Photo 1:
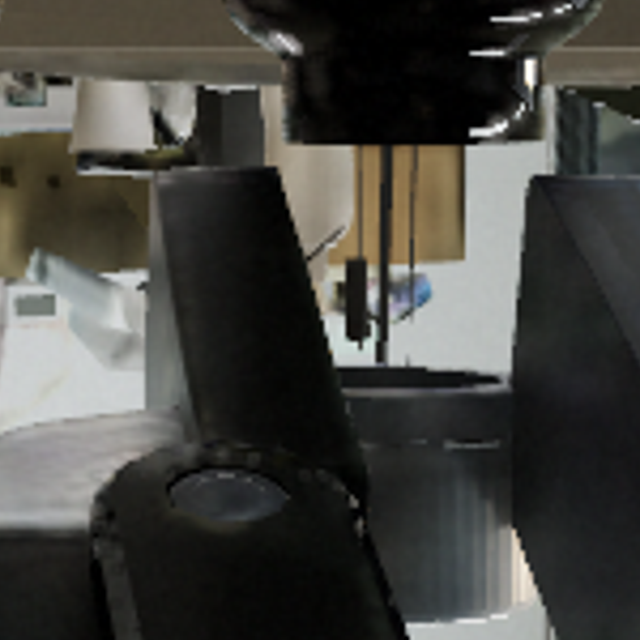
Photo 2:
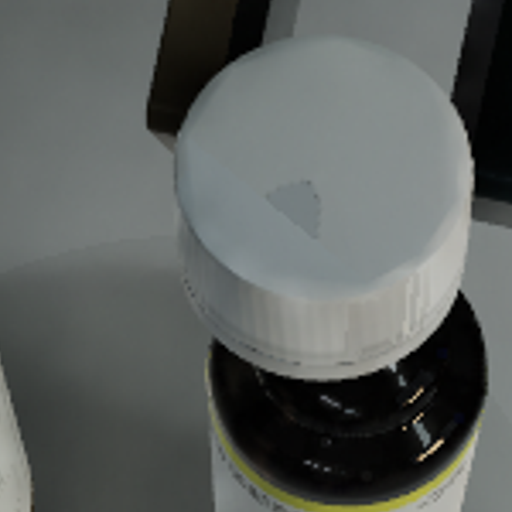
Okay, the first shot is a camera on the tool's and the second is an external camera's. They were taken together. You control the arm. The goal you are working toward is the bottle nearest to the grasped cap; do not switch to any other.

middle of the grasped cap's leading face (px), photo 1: [369, 377]
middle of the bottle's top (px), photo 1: [413, 141]
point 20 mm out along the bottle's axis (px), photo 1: [414, 465]
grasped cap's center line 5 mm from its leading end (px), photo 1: [368, 458]
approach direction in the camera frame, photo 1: [-0.01, -1.00, -0.07]
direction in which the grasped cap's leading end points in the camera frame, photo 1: [0.01, -1.00, -0.05]
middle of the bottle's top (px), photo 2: [351, 323]
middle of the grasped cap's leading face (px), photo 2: [321, 248]
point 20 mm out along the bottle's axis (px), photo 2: [360, 219]
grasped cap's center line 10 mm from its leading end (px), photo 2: [322, 188]
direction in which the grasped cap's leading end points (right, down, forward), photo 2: [-0.02, 0.31, 0.95]
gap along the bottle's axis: 14.6 mm
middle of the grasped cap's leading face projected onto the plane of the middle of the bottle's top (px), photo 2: [317, 322]
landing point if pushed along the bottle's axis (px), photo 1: [368, 141]
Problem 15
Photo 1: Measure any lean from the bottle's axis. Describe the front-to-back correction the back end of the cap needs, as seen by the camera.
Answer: Leaning away from the camera
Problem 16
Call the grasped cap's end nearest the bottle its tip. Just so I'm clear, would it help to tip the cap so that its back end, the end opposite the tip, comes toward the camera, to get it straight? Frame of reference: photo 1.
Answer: No
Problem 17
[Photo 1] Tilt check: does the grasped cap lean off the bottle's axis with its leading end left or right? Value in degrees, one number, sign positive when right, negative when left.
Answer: +1
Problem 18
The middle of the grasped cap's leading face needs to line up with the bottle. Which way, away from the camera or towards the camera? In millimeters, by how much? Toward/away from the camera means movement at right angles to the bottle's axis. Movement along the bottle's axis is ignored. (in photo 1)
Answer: towards, 0.1 mm
